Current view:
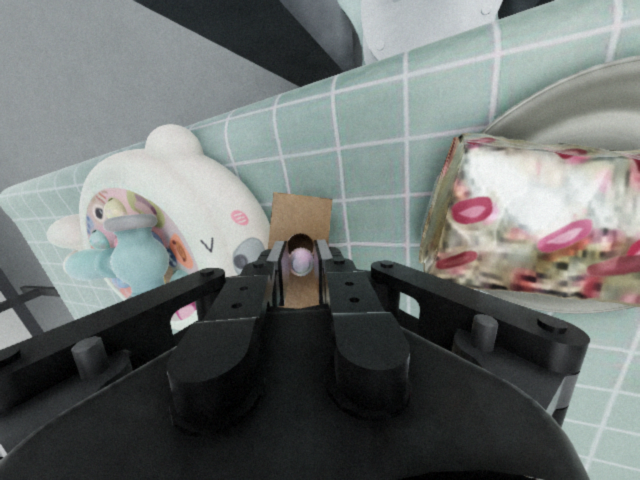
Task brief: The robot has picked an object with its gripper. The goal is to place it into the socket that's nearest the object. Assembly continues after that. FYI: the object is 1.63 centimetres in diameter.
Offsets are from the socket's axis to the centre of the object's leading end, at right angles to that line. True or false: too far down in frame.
True

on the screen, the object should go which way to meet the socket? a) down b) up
b
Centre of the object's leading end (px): (301, 259)
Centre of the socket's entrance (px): (300, 247)
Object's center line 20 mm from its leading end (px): (301, 263)
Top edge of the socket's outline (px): (300, 233)
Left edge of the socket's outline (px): (285, 247)
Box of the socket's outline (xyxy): [285, 233, 314, 262]
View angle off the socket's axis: 3.3 degrees
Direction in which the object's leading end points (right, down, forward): [-0.08, -0.01, 1.00]

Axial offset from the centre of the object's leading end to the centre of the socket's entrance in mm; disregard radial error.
Can't tell exactly when looking along the axis: roughly 0 to 13 mm. A side view would settle it.
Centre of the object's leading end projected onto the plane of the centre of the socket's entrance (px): (301, 259)
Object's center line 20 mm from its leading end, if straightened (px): (301, 263)
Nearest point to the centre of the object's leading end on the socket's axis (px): (300, 247)
